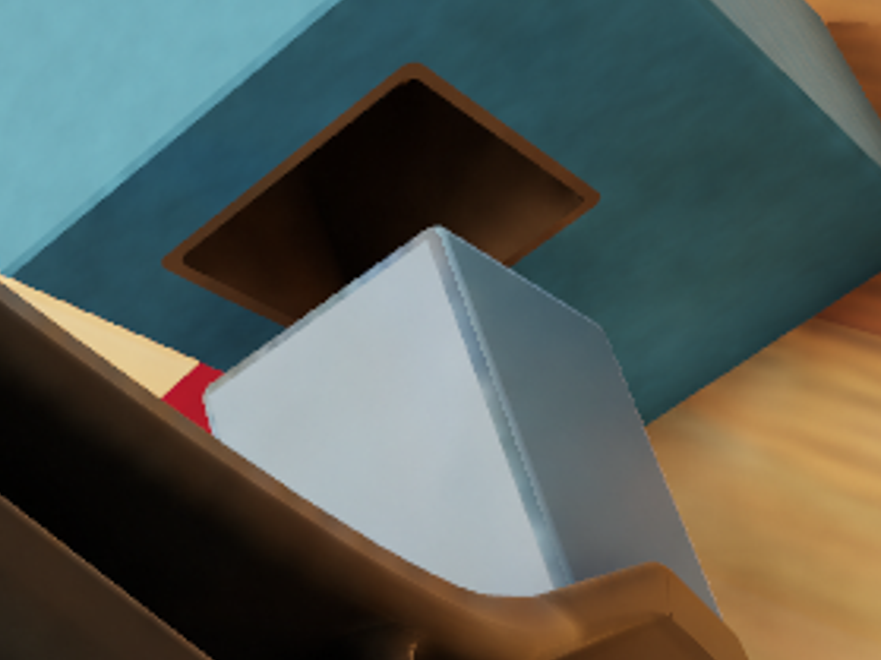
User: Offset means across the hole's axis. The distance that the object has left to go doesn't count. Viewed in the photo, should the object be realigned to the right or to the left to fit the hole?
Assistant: Right

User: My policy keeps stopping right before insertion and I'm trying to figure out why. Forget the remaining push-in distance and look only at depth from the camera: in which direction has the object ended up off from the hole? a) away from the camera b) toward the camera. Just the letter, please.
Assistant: a

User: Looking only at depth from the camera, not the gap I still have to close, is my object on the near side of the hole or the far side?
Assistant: It's on the far side.

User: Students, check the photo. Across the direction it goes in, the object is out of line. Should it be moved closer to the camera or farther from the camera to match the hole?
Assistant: Closer
